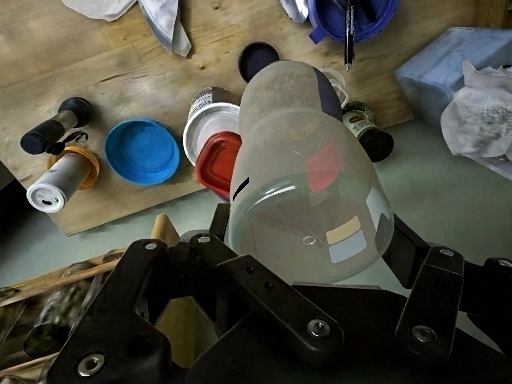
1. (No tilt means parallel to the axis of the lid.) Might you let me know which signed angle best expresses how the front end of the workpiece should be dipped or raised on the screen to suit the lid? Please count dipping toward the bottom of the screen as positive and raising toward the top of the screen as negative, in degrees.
+11°

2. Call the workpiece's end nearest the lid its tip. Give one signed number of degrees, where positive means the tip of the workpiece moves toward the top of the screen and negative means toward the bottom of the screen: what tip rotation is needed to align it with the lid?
-11

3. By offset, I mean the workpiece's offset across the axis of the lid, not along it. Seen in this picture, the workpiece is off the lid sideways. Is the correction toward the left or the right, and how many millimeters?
Toward the right, 4.9 mm

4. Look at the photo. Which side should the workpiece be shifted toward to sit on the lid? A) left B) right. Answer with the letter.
B

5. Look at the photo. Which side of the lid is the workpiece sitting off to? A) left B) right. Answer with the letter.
A

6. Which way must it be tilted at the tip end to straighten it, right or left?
left

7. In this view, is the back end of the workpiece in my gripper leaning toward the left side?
Yes

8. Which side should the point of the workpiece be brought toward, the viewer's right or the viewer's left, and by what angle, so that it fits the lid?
The viewer's left, 8°

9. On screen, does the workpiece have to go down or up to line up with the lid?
Down

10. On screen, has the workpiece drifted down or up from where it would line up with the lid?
Up
